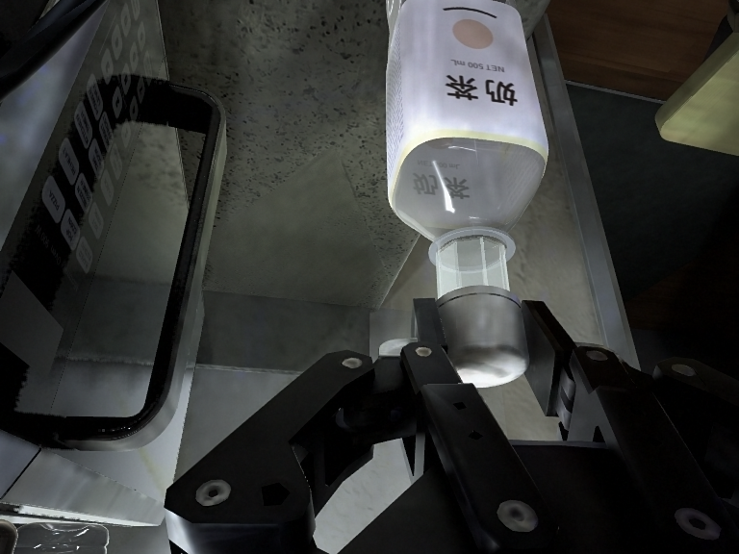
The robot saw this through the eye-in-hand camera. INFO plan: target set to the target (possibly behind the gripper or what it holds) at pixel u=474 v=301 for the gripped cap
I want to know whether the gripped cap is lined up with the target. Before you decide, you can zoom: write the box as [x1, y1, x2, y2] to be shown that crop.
[380, 240, 540, 400]
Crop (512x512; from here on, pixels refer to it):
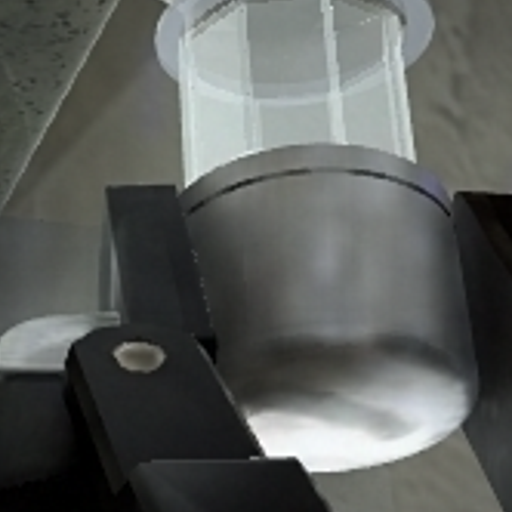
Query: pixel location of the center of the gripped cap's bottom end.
(305, 223)
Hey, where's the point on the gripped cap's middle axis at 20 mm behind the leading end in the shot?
(322, 393)
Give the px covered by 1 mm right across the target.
9.2
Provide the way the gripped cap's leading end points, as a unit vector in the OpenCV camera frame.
[0.04, -0.82, 0.58]
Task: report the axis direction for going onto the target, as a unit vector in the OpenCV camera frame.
[0.01, -0.88, 0.47]
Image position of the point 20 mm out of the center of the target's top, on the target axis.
(319, 369)
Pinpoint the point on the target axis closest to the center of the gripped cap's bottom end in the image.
(305, 232)
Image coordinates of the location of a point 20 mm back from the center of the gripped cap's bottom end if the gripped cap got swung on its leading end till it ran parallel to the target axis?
(322, 402)
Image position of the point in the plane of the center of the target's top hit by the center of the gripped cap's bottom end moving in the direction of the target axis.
(301, 186)
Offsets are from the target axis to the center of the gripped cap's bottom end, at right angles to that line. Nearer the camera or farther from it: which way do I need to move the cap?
Farther from it.
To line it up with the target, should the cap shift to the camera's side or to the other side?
the other side
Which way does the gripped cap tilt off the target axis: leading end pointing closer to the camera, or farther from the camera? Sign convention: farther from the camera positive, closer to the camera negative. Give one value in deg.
7
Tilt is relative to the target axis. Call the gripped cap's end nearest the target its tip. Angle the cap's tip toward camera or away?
toward
